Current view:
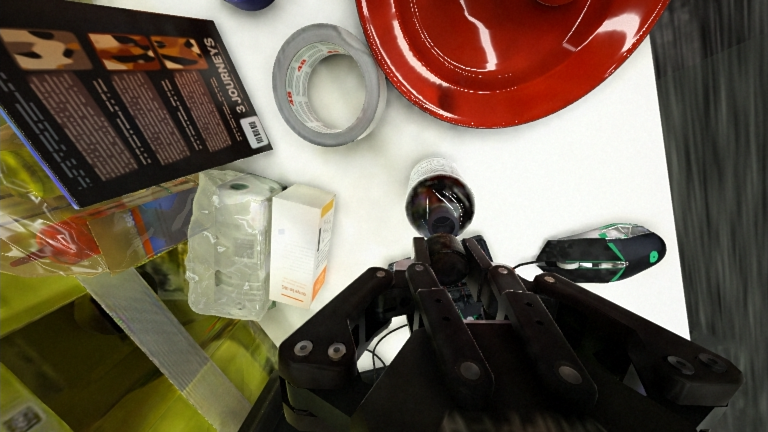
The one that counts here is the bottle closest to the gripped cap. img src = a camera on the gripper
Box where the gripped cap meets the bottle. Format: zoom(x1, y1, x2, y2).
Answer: zoom(390, 190, 490, 290)
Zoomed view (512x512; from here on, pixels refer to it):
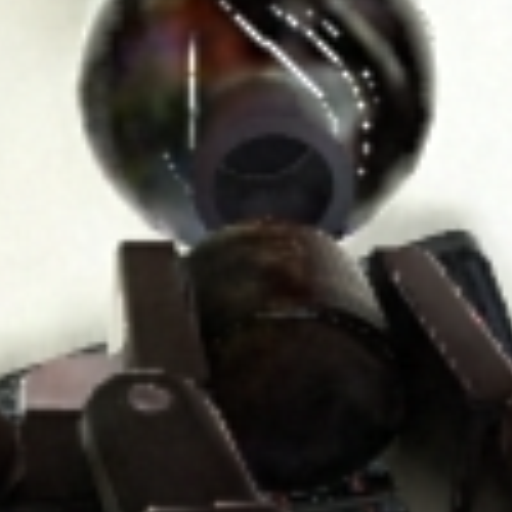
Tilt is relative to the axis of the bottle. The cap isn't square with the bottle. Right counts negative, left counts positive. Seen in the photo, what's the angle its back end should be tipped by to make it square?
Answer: 5°
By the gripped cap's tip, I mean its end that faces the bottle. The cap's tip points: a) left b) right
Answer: a
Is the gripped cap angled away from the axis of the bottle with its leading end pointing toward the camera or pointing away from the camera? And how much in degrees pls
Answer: 3 degrees toward
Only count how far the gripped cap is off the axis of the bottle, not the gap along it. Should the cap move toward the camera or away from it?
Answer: toward
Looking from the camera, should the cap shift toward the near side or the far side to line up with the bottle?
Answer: Near side
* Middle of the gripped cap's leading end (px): [261, 311]
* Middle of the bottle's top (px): [272, 189]
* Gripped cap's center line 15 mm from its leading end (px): [283, 380]
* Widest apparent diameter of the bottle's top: 164 px
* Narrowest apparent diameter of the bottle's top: 144 px
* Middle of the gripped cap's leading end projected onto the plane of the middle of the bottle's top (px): [251, 237]
